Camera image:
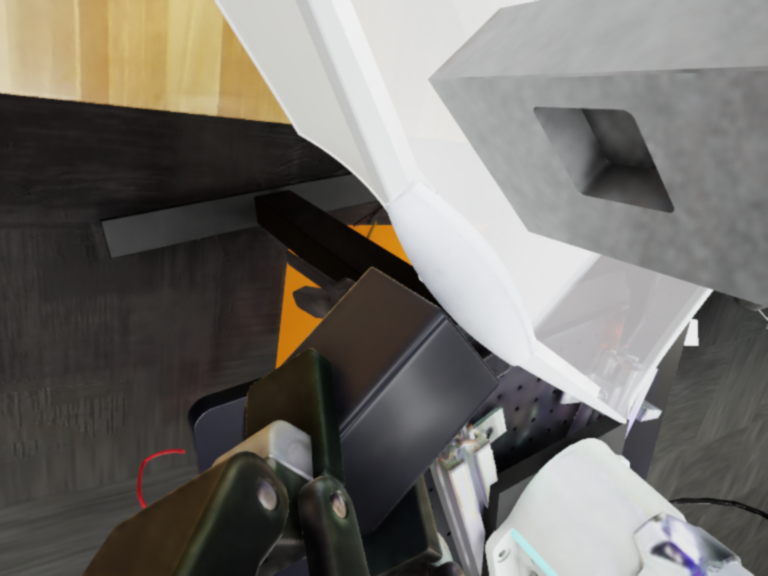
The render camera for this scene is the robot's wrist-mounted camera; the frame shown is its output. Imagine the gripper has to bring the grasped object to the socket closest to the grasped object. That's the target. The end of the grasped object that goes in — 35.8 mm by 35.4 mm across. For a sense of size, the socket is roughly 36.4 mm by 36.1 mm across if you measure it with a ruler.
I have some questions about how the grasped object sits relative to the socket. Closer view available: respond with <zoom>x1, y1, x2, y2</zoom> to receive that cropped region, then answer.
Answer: <zoom>280, 0, 750, 470</zoom>
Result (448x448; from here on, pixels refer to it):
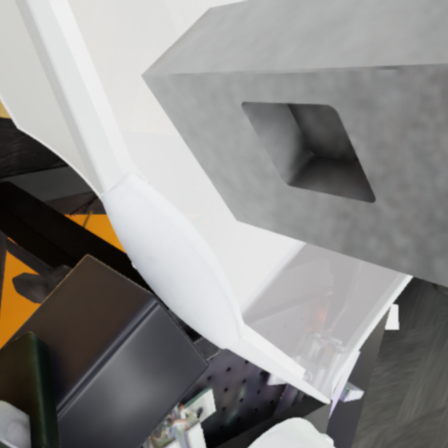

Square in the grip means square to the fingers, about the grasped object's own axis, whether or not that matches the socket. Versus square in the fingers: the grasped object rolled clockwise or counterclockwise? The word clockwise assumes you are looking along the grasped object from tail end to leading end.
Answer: clockwise

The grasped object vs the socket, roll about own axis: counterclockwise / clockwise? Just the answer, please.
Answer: clockwise

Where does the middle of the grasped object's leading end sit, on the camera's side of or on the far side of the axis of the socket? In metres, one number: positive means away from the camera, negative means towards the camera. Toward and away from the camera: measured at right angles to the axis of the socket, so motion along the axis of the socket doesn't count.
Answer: 0.002

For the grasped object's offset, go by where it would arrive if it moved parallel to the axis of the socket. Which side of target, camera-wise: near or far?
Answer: Far.

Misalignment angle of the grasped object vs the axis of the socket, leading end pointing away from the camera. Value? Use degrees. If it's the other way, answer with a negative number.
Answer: 1

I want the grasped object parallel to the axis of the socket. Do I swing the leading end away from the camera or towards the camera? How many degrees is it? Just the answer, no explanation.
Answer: towards, 1 degree

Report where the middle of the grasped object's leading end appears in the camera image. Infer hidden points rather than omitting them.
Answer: (148, 308)

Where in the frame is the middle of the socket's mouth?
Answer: (306, 151)

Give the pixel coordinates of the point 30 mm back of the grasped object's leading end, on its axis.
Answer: (76, 386)

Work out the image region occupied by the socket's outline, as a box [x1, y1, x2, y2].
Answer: [238, 101, 378, 204]

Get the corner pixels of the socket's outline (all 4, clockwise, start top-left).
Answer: (238, 101), (334, 104), (378, 204), (285, 185)

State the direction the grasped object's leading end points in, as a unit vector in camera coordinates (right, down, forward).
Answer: [0.68, -0.72, 0.13]

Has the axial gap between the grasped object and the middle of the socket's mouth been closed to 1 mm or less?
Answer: no

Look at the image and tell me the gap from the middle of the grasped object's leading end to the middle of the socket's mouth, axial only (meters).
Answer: 0.067 m

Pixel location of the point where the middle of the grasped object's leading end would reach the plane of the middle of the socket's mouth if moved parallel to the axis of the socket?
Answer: (295, 146)

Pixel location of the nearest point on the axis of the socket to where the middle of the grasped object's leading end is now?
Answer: (157, 315)
